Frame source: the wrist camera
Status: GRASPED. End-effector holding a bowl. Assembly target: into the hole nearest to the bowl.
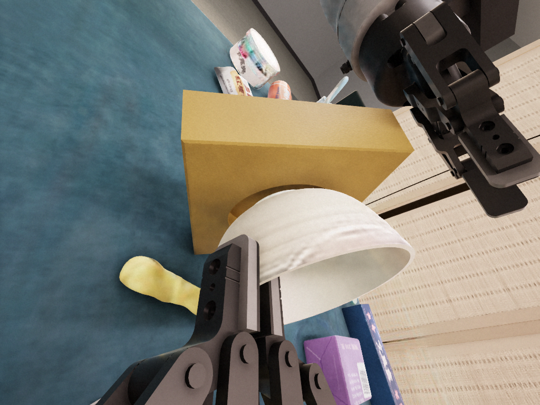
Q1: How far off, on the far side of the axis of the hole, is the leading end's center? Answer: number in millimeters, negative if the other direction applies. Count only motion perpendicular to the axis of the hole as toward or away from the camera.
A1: -18

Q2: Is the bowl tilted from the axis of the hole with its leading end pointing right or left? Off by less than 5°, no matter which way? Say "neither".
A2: left

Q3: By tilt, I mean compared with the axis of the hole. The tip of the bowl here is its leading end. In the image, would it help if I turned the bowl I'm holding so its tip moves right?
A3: Yes

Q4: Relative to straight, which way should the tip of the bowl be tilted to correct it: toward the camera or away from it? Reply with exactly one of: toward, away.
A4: toward

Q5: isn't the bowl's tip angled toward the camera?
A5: no

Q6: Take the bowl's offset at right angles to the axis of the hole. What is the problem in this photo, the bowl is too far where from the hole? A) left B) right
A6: A

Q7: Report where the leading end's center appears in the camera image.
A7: (280, 213)

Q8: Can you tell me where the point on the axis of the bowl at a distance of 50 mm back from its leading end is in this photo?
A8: (306, 281)

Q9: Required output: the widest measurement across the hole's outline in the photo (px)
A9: 111 px

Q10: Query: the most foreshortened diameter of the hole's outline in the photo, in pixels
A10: 50 px

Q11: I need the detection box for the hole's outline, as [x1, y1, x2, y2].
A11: [228, 184, 336, 237]

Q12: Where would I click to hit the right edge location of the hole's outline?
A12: (336, 205)

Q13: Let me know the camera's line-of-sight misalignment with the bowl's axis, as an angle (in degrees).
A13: 59°

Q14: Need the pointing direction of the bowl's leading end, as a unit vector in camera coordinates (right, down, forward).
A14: [-0.28, -0.78, 0.57]

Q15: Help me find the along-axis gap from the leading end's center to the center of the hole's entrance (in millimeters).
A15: 7 mm

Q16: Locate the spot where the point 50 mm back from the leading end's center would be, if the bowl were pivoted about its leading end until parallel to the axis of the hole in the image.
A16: (294, 286)

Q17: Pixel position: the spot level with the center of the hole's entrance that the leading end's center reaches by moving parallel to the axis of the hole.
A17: (279, 205)

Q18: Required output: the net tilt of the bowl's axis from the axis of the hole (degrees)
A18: 10°
